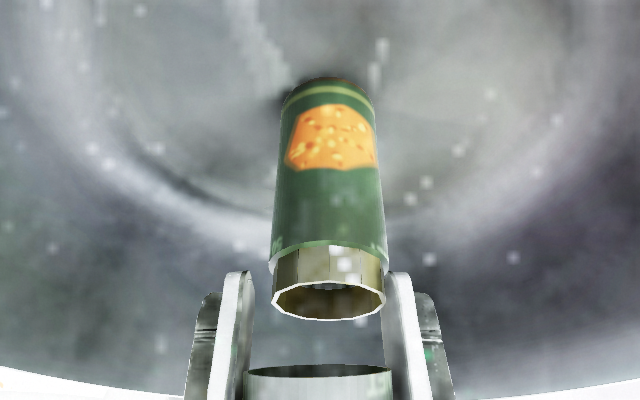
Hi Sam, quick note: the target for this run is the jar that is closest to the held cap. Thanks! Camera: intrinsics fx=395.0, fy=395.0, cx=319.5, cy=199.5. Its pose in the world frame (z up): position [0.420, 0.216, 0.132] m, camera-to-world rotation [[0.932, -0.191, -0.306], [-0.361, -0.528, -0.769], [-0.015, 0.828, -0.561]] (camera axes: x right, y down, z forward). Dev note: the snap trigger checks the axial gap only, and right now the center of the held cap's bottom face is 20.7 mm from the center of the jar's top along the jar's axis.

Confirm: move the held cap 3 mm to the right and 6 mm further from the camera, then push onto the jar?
No. Swing the held cap's rear end 16° nearer to the camera, pivoting on its leading end. Then make that move, and slide it straight on.
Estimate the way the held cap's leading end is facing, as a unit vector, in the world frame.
[0.07, 0.26, -0.96]
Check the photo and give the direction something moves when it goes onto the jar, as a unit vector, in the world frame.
[0.00, 0.00, -1.00]
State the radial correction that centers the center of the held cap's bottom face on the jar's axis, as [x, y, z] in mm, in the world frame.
[0.7, -6.9, 0.0]
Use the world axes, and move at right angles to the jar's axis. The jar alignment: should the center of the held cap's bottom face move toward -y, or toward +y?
-y
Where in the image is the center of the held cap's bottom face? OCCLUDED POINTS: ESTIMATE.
(317, 369)
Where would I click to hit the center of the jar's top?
(328, 303)
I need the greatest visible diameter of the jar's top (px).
114
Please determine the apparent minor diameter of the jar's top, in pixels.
40
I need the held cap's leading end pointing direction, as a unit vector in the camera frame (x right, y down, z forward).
[-0.02, -0.95, 0.32]
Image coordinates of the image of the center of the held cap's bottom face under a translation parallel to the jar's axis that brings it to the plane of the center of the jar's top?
(318, 296)
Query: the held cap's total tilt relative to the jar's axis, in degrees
16
